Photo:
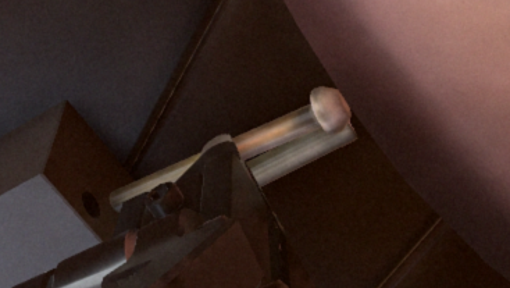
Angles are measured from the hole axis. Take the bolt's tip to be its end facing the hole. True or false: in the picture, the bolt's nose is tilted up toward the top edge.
True
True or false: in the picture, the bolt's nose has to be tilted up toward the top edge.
False
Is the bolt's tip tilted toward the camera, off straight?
No.
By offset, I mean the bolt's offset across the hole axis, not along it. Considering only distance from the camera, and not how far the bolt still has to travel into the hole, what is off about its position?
It is too far from the camera
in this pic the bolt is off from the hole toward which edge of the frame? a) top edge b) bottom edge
b
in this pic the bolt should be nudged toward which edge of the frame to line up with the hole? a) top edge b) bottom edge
a
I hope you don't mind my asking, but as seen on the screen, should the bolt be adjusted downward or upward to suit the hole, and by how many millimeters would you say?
Upward, 1.9 mm
